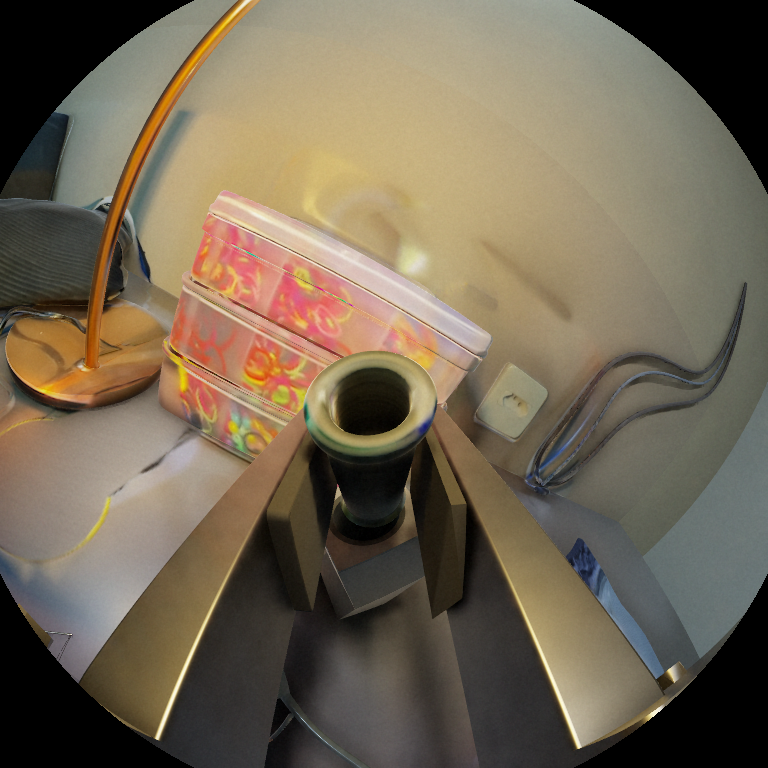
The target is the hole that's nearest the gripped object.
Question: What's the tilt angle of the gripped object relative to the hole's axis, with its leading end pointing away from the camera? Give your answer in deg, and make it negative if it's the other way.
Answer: 23
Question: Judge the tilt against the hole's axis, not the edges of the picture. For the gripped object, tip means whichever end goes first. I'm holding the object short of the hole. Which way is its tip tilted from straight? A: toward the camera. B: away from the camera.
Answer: B
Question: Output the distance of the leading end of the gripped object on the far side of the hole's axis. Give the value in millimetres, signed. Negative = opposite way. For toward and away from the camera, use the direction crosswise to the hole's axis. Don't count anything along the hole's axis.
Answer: 0
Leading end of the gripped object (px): [373, 497]
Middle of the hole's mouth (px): [366, 513]
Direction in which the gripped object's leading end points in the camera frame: [0.00, 0.58, 0.82]
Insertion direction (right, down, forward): [0.04, 0.85, 0.52]
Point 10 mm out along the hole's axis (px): [363, 496]
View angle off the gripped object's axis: 13 degrees
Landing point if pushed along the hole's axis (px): [374, 511]
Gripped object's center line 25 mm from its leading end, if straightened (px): [366, 438]
